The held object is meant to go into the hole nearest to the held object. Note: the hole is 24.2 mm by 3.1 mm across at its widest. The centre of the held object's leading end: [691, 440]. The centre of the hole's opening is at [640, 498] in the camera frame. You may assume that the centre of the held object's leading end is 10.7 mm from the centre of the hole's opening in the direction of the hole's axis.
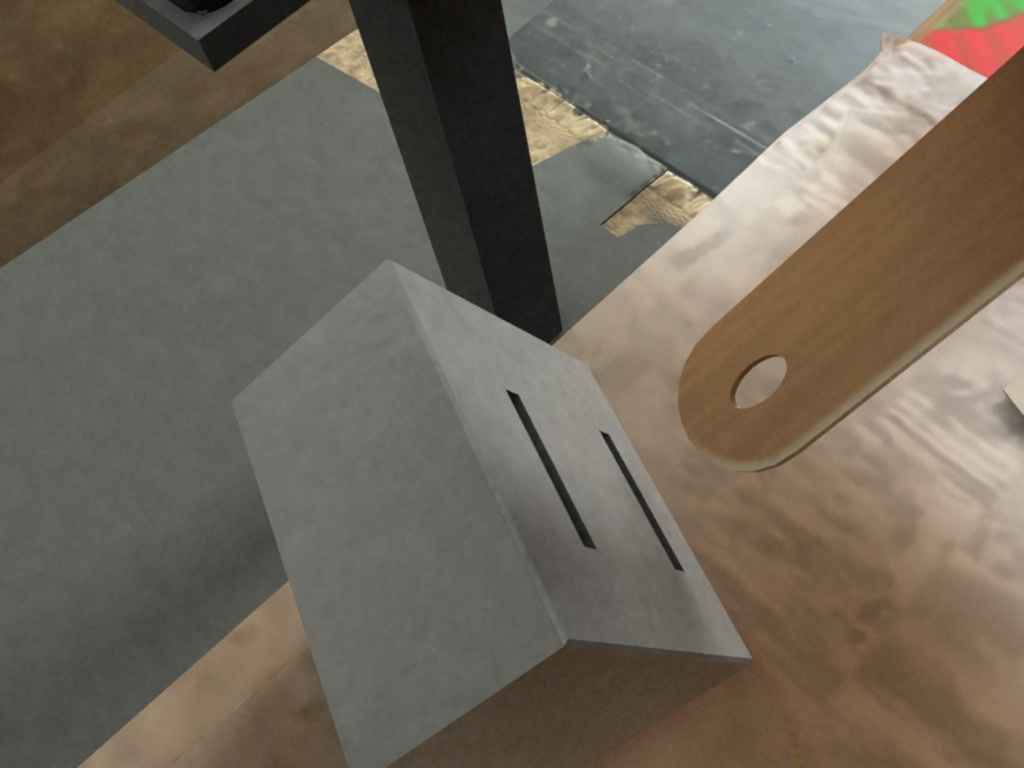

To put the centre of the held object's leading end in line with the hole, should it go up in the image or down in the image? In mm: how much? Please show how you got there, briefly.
Leading end at [691, 440], hole at [640, 498]
Gap along the axis ≈ 10.7 mm
Pushed straight in, it lands at [633, 482]
Its miss has a component of 16.6 px up in the image
Scale that way ≈ 6.99 px/mm
Offset = 16.6 / 6.99 = 2.4 mm
So: down, 2.4 mm

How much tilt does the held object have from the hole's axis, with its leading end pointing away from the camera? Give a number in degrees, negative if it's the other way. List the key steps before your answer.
If it were straight, the held object would be seen about 77° from end-on
It's seen about 70° from end-on
Its back end leans 77 - 70 = 7° closer to the camera, so its leading end points farther from the camera
So: 7

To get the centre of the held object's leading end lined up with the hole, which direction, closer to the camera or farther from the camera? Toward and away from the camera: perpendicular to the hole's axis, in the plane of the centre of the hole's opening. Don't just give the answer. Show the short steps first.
Leading end at [691, 440], hole at [640, 498]
Gap along the axis ≈ 10.7 mm
Pushed straight in, it lands at [633, 482]
Its miss has a component of 3.8 px farther from the camera
Scale that way ≈ 2.06 px/mm
Offset = 3.8 / 2.06 = 1.8 mm
So: closer
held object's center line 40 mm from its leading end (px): [921, 246]
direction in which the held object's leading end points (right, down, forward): [-0.65, 0.63, 0.42]
